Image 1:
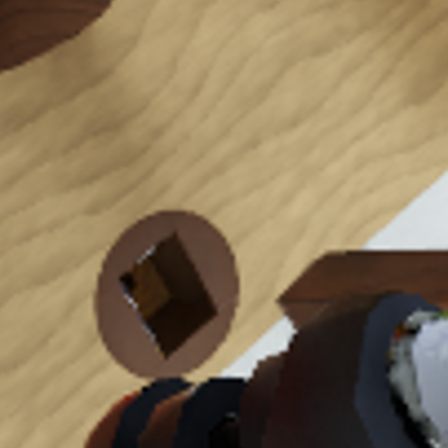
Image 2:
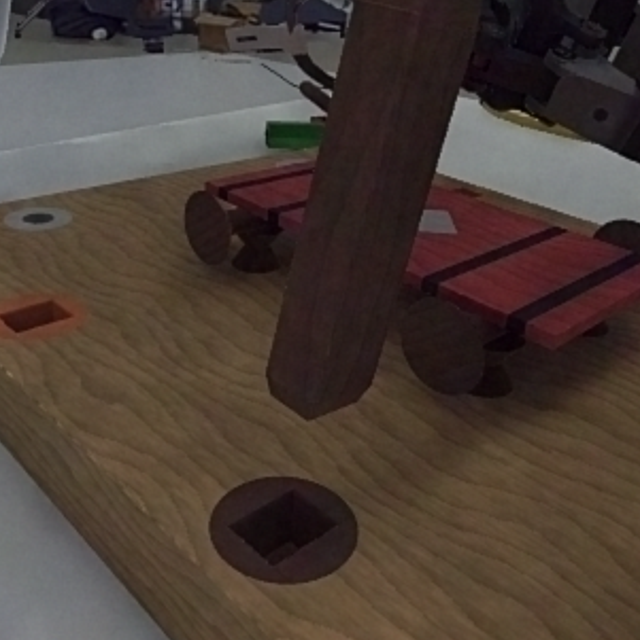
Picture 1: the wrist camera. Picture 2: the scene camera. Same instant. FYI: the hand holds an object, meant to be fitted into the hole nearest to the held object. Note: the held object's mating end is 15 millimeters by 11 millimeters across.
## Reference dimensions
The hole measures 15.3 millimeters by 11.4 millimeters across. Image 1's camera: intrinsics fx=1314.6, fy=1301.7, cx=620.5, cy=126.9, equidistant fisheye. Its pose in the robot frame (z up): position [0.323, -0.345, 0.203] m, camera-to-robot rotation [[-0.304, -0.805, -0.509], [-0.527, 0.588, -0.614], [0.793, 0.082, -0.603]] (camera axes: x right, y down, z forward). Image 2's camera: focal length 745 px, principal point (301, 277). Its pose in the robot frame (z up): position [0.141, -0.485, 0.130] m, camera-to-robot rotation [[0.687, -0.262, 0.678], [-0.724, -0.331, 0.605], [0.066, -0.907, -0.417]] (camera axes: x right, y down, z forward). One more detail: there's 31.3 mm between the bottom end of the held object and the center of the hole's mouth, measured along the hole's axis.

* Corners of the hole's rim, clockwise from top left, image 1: (120, 278), (175, 234), (216, 312), (164, 356)
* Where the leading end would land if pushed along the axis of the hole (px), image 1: (193, 278)
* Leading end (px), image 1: (315, 314)

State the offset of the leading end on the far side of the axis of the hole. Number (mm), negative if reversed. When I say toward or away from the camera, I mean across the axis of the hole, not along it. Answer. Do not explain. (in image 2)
-3.9

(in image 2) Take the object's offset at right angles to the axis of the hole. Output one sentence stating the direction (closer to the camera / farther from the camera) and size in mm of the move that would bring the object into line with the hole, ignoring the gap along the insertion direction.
Move it 3.9 mm farther from the camera.
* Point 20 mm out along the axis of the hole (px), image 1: (243, 319)
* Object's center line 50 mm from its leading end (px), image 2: (394, 99)

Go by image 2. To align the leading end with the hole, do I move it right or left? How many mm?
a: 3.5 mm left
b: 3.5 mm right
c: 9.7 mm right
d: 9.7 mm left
a

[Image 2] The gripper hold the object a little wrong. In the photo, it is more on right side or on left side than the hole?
Right side
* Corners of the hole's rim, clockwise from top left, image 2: (230, 526), (294, 490), (336, 524), (272, 565)
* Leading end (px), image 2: (313, 399)

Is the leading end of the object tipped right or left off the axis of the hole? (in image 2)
Left

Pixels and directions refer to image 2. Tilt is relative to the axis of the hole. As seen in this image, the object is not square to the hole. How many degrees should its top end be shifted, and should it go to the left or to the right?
9 degrees, to the left
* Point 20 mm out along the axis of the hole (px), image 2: (290, 438)
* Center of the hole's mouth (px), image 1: (169, 296)
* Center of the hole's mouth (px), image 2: (284, 525)
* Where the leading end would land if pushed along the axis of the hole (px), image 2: (301, 542)
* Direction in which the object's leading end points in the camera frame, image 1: [-0.77, 0.09, 0.63]

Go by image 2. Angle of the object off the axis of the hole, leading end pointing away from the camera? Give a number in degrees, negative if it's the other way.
-4

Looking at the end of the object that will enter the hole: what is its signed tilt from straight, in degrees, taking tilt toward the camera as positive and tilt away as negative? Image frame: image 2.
4°

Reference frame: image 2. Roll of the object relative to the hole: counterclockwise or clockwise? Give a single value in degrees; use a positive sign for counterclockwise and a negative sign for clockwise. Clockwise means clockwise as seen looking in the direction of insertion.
+4

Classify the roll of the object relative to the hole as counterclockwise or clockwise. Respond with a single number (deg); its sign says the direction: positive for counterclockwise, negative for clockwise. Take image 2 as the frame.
+4
